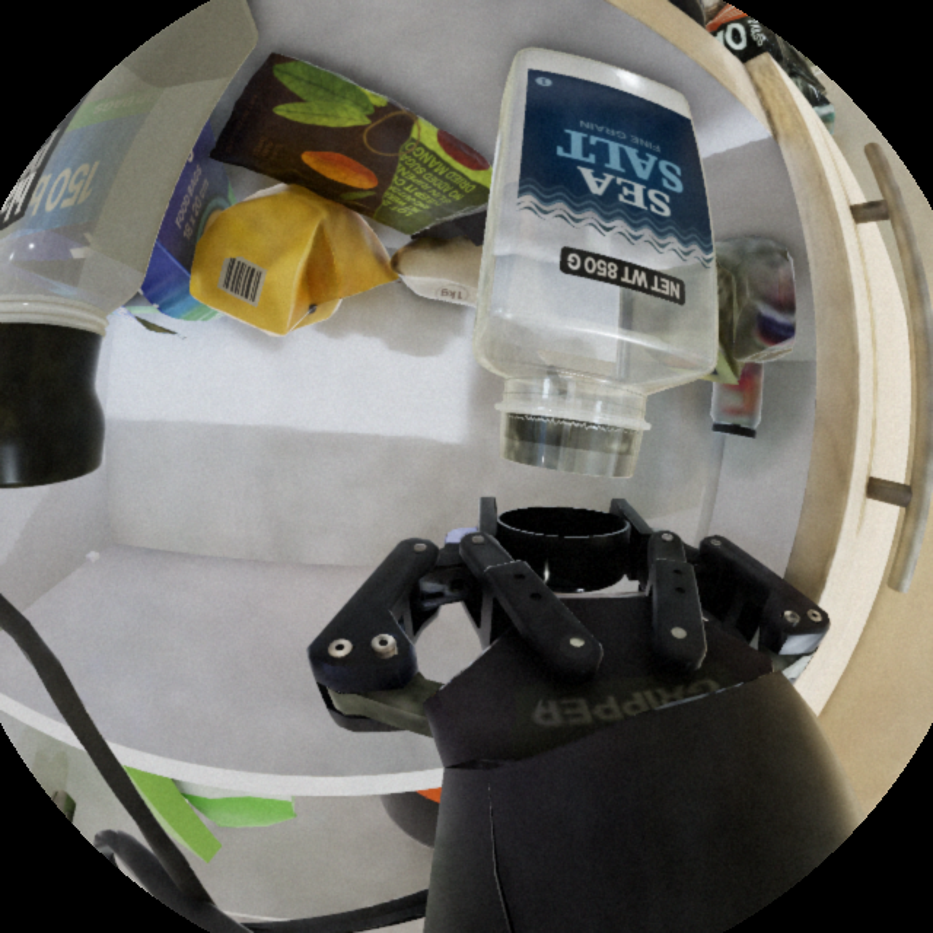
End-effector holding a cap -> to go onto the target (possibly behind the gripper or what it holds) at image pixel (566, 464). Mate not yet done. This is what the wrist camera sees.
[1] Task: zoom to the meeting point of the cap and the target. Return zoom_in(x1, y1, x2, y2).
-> zoom_in(450, 430, 690, 670)
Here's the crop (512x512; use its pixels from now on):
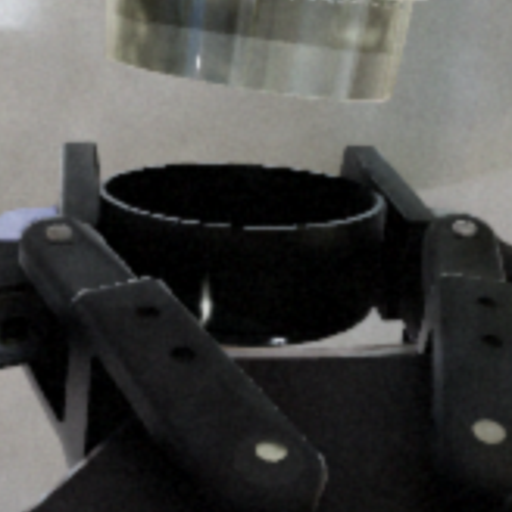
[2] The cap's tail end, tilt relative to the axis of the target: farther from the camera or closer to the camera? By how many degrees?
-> Closer, 1.0 degrees
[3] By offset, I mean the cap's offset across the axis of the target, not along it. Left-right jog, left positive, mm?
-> 2.0 mm
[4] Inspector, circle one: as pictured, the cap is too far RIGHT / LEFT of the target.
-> Right
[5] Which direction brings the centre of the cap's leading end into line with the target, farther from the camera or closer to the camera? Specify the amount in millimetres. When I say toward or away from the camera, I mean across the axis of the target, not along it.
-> Hard to tell from this view: somewhere between 33.0 mm closer and 9.0 mm closer. I'd look again from closer, or from another side.
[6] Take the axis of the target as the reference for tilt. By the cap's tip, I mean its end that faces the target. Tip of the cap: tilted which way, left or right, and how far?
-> 6.1° to the left
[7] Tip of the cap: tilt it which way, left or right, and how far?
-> 6.1° to the right
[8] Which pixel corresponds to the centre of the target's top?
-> (248, 74)
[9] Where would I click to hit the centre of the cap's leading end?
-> (241, 189)
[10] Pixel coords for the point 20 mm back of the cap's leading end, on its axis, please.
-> (233, 290)
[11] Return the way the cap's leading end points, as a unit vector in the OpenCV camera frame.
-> [0.02, -1.00, -0.08]
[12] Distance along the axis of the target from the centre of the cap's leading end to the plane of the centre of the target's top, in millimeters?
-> 22.8 mm
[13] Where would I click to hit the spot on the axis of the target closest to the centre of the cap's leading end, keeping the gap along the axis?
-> (227, 205)
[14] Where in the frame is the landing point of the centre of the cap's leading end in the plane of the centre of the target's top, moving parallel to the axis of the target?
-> (260, 69)
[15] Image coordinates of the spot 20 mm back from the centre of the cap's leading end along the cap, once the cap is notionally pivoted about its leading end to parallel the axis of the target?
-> (222, 288)
